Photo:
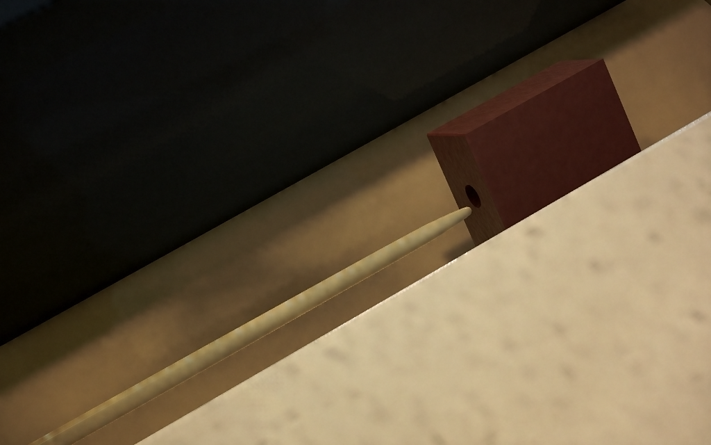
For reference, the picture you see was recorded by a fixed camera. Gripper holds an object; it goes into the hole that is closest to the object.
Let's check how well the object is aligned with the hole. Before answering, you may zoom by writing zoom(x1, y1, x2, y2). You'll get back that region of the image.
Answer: zoom(390, 150, 510, 270)
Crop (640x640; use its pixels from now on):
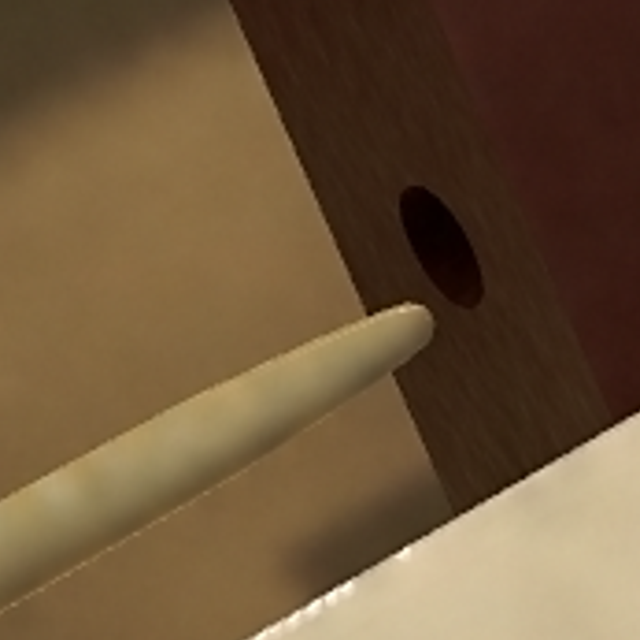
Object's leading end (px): [427, 317]
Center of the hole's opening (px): [441, 247]
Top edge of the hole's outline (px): [406, 185]
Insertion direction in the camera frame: [0.82, -0.46, 0.34]
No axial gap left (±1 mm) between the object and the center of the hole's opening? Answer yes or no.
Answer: No
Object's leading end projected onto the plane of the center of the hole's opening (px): [490, 281]
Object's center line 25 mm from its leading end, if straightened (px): [69, 521]
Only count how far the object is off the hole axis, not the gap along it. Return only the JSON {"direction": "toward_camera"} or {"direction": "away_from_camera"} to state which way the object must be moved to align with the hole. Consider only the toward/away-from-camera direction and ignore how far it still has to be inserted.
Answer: {"direction": "away_from_camera"}
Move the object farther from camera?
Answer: Yes
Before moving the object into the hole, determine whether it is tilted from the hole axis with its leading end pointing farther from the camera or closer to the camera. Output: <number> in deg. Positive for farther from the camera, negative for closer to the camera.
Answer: 0.0
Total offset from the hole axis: 4.8 mm
